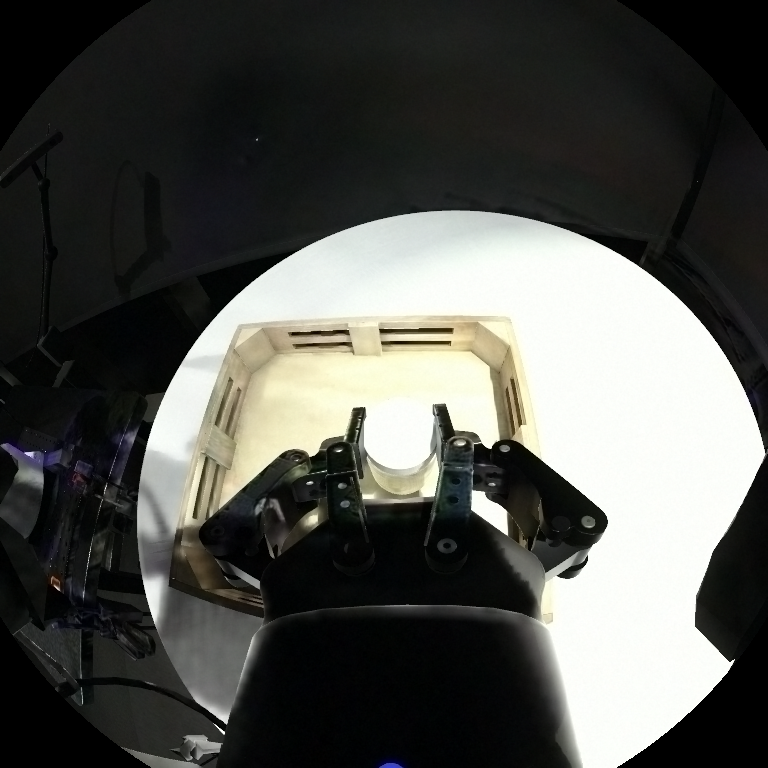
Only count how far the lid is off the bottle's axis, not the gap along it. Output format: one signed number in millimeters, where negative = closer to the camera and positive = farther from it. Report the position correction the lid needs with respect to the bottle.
21
